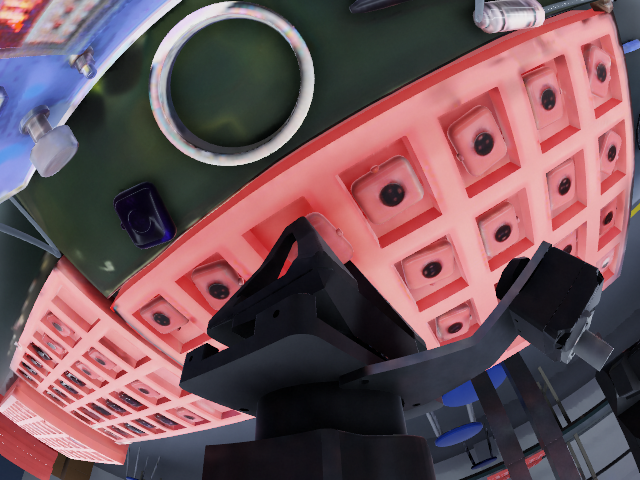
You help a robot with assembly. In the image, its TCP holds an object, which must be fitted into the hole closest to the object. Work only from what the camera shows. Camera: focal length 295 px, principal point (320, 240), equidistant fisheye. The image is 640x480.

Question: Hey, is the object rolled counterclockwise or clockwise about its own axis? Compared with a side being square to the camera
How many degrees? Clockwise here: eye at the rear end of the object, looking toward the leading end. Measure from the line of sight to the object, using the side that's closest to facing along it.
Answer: Counterclockwise, 30°
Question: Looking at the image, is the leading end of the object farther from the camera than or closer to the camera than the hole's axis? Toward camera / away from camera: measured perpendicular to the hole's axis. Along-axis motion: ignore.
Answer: Closer
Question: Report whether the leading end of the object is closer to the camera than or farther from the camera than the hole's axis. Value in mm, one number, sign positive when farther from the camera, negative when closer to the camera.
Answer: -6
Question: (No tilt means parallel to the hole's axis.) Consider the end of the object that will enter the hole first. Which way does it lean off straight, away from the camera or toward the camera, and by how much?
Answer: Toward the camera, 3°
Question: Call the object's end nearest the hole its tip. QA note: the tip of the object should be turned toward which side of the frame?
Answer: Right
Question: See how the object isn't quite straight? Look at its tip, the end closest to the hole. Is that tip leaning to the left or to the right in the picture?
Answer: Left
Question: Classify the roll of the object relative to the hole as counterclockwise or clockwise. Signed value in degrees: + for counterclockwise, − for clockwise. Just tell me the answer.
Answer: 7
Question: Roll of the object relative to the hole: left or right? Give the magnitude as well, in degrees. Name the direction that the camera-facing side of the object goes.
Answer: Left, 7°
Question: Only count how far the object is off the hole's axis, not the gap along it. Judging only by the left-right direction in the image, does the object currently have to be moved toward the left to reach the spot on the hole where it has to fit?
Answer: Yes
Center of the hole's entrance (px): (299, 250)
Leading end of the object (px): (315, 244)
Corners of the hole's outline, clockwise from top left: (240, 235), (303, 194), (353, 264), (295, 295)
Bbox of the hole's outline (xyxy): [240, 194, 353, 295]
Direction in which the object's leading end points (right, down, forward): [-0.13, -0.56, 0.82]
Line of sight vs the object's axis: 36°
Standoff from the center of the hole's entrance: 4 mm
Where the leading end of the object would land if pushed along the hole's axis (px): (315, 241)
